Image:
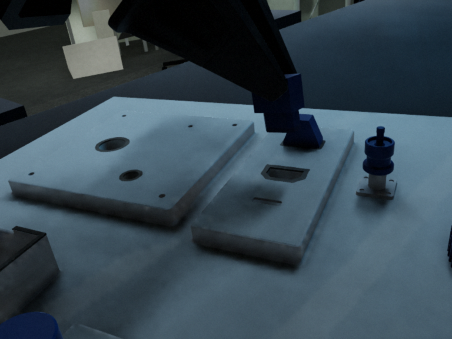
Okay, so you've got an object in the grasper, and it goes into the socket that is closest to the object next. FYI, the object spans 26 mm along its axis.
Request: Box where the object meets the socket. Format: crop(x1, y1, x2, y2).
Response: crop(220, 70, 350, 200)
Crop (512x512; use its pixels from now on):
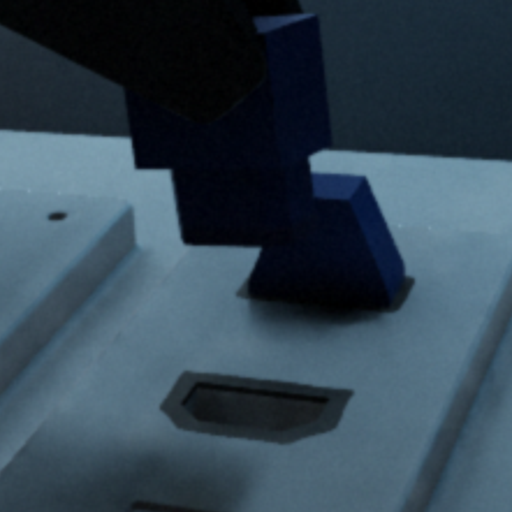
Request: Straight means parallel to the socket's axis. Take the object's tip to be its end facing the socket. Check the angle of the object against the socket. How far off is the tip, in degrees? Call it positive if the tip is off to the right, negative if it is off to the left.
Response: +4.4°
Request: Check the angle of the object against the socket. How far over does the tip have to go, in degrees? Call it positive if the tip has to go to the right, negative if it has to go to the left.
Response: -4.4°
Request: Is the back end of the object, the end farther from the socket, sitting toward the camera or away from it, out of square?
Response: Away from it
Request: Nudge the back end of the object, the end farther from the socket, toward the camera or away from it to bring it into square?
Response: Toward the camera
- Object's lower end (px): [244, 237]
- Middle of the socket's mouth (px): [251, 407]
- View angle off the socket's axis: 60.6 degrees
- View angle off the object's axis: 76.3 degrees
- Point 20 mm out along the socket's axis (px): [245, 268]
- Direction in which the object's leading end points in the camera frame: [0.16, 0.94, 0.30]
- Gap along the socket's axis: 24 mm
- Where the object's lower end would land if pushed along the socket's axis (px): [251, 406]
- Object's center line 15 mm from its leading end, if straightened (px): [239, 123]
